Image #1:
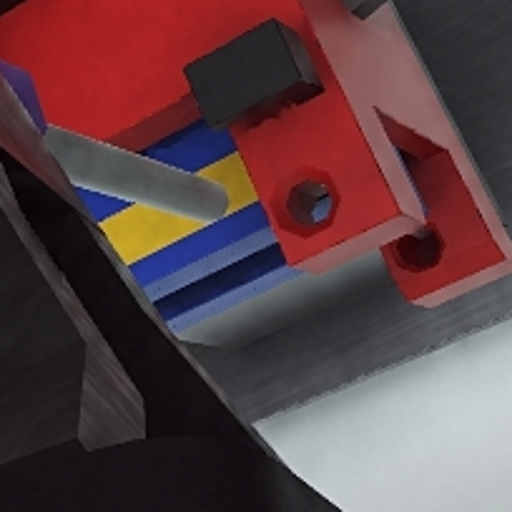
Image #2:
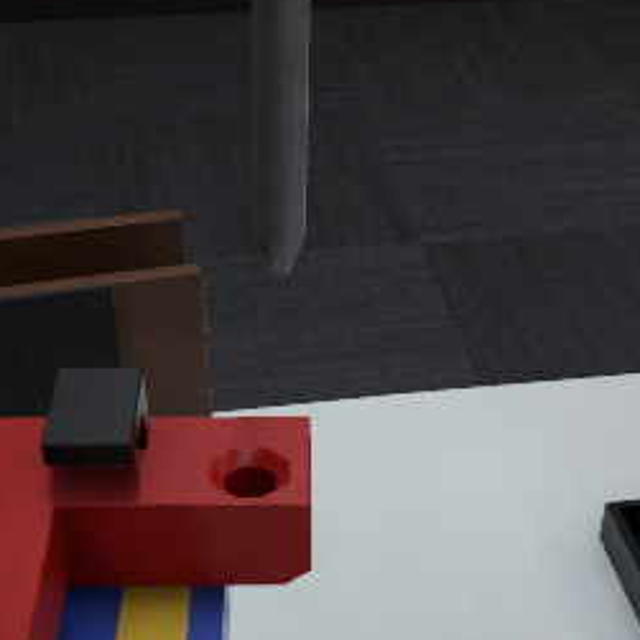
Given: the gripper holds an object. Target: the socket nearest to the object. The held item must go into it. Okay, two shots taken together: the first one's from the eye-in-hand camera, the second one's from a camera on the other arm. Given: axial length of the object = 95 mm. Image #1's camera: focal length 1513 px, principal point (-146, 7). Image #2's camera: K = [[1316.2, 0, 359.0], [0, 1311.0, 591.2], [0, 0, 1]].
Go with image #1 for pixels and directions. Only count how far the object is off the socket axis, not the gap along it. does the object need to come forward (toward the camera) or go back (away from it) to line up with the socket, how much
back, 2.1 mm
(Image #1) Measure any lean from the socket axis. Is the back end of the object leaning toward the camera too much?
Yes
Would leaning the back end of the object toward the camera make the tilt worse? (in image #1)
Yes
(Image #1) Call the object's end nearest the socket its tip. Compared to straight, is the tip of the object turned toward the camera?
No
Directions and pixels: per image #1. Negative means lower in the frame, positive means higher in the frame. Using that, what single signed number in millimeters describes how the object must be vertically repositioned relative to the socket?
+5.1 mm
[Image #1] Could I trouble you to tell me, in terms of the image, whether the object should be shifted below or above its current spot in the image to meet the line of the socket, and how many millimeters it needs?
Above, 5.1 mm
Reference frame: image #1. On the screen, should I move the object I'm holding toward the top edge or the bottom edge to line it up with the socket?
top
